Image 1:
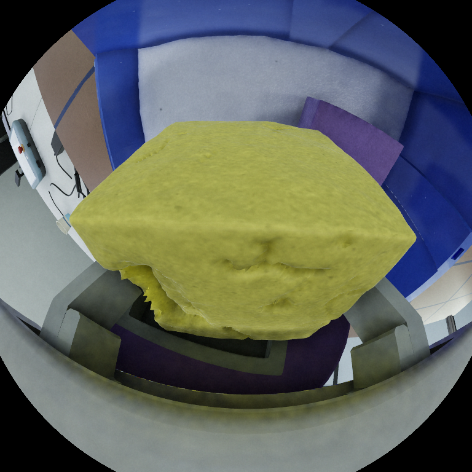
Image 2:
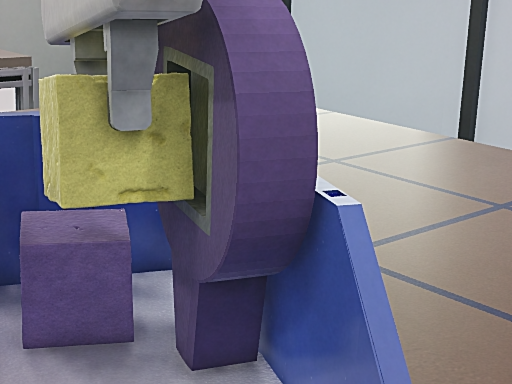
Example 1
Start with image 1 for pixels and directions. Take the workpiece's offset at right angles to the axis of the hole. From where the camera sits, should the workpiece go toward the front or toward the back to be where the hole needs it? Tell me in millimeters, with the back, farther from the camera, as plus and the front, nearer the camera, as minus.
+2.1 mm

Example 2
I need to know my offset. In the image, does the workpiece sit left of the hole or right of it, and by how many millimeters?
Right of it, 12.9 mm

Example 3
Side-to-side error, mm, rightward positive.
12.9 mm

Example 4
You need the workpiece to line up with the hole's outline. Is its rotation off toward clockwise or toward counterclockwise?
It's off toward counterclockwise.
